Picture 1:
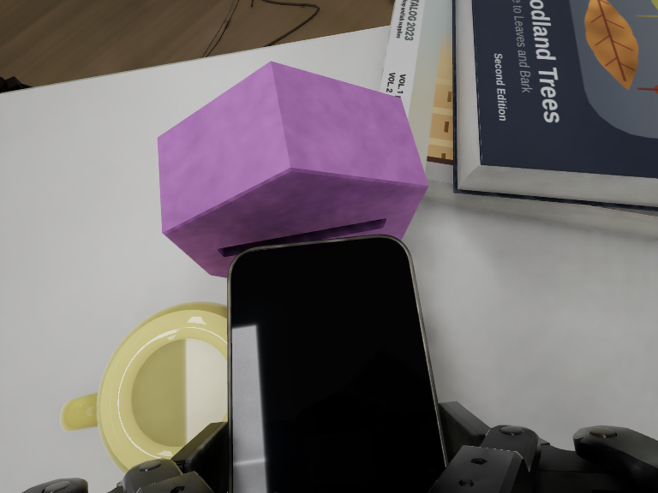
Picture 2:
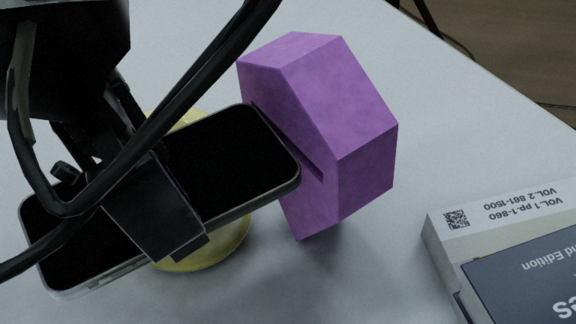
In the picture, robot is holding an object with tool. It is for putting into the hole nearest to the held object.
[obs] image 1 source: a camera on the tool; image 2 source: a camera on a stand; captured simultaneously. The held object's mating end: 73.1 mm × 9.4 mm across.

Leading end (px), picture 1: (317, 243)
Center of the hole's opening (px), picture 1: (303, 238)
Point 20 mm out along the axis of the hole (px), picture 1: (311, 280)
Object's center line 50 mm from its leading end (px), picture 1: (329, 370)
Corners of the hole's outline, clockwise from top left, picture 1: (216, 248), (386, 218), (383, 228), (223, 257)
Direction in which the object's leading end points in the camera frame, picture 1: [-0.10, -0.94, 0.34]
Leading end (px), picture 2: (277, 138)
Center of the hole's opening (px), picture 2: (285, 140)
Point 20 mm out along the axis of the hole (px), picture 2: (258, 156)
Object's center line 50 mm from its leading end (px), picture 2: (200, 174)
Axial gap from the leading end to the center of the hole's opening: 8.4 mm
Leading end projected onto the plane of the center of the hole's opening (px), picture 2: (289, 131)
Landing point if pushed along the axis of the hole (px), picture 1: (314, 224)

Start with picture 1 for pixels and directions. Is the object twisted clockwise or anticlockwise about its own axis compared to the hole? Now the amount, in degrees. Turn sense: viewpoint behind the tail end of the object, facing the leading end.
Anticlockwise, 2°

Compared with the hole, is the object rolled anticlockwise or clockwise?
Anticlockwise

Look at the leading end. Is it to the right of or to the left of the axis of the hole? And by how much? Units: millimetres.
Right, 5.5 mm

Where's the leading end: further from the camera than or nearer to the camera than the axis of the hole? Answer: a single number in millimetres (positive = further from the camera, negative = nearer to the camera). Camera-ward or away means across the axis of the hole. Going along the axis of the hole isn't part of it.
-12.8

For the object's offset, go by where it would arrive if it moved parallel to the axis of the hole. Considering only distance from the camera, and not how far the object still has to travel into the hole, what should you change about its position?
Move it farther from the camera

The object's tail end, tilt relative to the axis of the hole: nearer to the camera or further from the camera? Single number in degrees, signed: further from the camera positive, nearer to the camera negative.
0

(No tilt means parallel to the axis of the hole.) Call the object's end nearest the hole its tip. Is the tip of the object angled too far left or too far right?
Too far right
